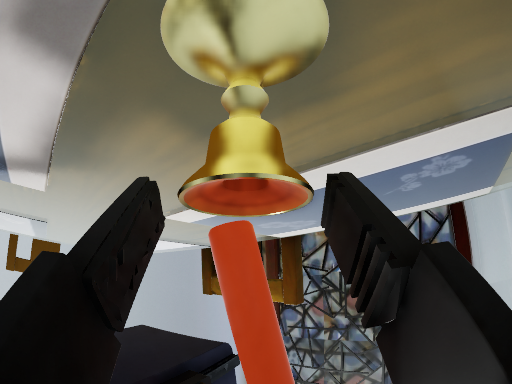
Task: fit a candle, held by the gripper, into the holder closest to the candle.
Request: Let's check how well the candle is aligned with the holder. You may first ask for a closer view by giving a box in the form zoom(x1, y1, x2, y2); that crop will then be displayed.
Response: zoom(130, 94, 420, 384)
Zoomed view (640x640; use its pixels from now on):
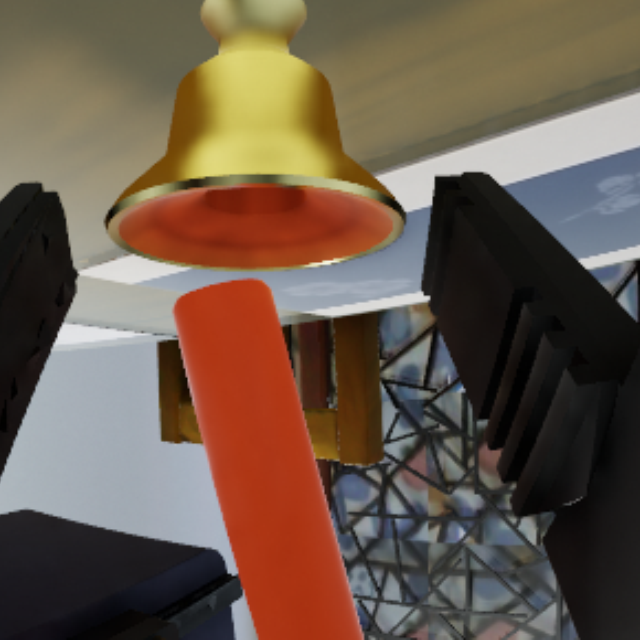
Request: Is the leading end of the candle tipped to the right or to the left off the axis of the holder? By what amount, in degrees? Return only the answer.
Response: left, 12.7°
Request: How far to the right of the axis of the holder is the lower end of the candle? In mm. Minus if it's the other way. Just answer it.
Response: -4.2
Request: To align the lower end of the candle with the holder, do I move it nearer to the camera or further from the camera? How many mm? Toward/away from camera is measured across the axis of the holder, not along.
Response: nearer, 0.3 mm
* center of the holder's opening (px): (255, 238)
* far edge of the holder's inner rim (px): (252, 268)
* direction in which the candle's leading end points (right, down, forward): [-0.25, -0.92, 0.31]
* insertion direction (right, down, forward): [-0.03, -0.95, 0.32]
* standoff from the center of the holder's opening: 6.4 mm
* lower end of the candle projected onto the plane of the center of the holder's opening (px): (220, 239)
